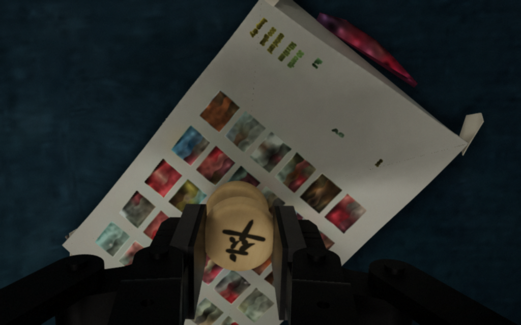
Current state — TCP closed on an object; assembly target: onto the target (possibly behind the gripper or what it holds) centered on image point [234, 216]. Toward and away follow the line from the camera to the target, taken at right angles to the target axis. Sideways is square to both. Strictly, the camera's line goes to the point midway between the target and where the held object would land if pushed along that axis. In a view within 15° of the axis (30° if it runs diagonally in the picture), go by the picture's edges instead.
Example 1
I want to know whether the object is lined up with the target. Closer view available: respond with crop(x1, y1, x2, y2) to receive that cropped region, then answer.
crop(160, 120, 330, 290)
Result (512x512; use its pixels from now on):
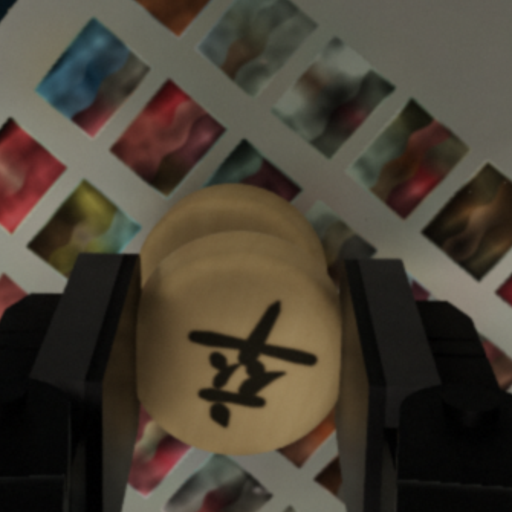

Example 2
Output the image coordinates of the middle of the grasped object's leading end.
(239, 324)

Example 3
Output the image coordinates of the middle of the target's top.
(224, 292)

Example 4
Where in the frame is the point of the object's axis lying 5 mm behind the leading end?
(239, 343)

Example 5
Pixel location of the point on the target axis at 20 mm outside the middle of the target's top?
(191, 348)

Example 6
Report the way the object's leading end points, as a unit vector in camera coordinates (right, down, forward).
[-0.03, -0.31, 0.95]

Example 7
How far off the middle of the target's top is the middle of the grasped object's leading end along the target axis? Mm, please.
16 mm

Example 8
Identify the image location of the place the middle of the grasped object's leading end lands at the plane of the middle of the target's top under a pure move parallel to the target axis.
(262, 281)

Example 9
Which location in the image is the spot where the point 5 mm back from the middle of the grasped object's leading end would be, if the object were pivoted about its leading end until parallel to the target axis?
(232, 339)

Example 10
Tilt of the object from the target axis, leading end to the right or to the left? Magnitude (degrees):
10.9 degrees left

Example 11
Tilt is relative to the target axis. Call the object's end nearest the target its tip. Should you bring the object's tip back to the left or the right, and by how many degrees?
The right, 10.9°

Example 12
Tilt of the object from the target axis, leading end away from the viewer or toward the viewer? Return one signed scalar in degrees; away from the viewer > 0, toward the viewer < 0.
0.1

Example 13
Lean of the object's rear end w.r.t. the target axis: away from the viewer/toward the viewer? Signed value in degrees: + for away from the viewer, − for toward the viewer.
-0.1

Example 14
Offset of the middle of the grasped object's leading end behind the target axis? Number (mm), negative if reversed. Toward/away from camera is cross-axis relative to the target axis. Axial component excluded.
-4
